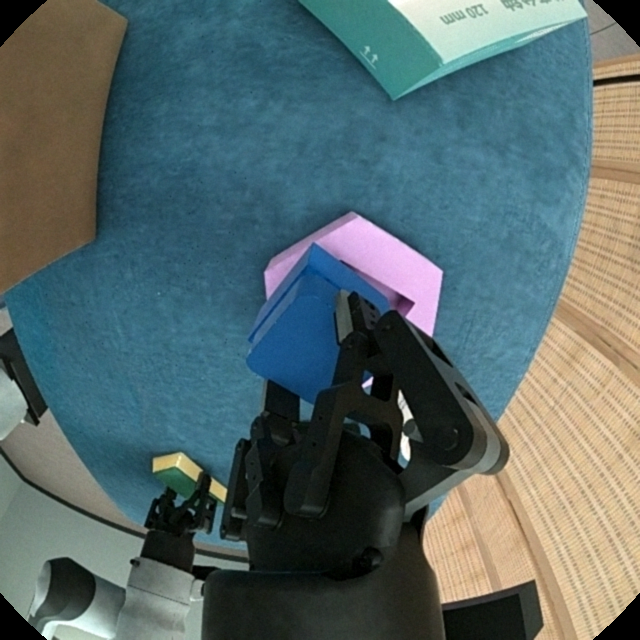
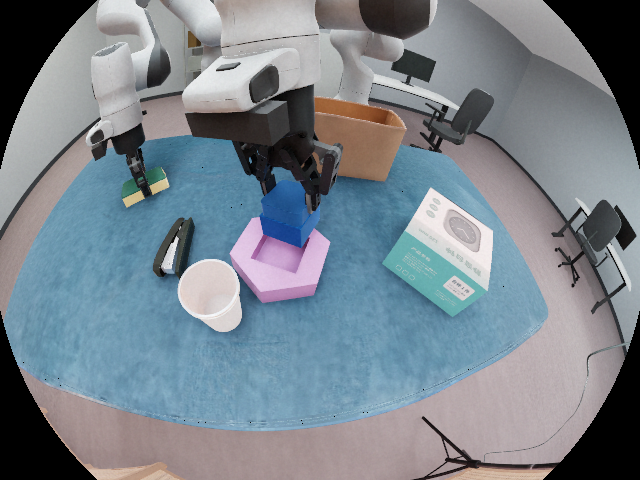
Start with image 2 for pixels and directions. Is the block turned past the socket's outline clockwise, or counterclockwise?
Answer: clockwise
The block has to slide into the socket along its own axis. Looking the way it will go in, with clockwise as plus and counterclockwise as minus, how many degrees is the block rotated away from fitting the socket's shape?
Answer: +8°
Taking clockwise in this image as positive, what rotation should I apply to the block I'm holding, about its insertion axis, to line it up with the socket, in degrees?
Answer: -8°
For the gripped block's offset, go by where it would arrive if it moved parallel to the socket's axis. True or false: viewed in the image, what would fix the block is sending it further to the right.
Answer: False
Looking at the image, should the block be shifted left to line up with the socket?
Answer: Yes
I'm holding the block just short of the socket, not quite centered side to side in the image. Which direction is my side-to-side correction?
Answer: Leftward.
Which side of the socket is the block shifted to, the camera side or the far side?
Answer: The far side, 30 mm.
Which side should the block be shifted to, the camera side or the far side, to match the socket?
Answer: The camera side, 30 mm.
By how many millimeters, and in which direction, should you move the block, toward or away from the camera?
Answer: 30 mm toward the camera
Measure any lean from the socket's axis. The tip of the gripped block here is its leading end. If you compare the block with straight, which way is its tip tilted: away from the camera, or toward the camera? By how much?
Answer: Toward the camera, 3 degrees
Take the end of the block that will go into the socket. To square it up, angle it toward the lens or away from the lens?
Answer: Away from the lens
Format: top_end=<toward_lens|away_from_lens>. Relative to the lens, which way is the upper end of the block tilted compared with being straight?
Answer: top_end=away_from_lens
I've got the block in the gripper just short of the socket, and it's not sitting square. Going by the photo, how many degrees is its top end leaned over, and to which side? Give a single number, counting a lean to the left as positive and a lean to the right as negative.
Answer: 7°
